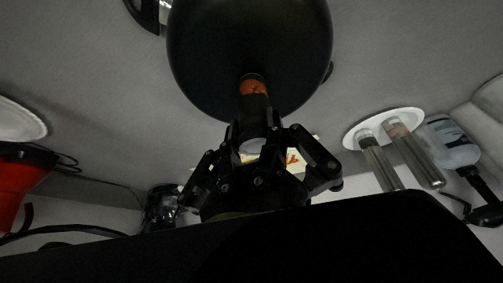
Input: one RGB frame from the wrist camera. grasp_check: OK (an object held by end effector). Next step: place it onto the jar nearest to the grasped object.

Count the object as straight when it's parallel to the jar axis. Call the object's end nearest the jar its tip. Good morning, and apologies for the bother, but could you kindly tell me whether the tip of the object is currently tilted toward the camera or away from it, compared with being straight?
Toward
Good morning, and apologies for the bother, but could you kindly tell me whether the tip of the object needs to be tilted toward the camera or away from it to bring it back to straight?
Away
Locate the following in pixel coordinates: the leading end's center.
(256, 137)
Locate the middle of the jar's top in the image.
(256, 133)
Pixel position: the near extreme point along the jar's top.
(255, 122)
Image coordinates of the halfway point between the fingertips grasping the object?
(253, 118)
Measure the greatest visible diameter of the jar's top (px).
35
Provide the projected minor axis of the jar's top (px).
21
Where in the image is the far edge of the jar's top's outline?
(257, 143)
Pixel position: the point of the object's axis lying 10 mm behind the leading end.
(257, 145)
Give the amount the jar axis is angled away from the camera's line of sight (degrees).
54
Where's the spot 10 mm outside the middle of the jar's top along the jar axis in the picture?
(257, 140)
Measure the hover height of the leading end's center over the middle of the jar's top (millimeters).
7
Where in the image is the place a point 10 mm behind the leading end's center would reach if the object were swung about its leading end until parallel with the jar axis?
(256, 145)
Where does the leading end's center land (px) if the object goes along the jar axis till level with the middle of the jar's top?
(255, 132)
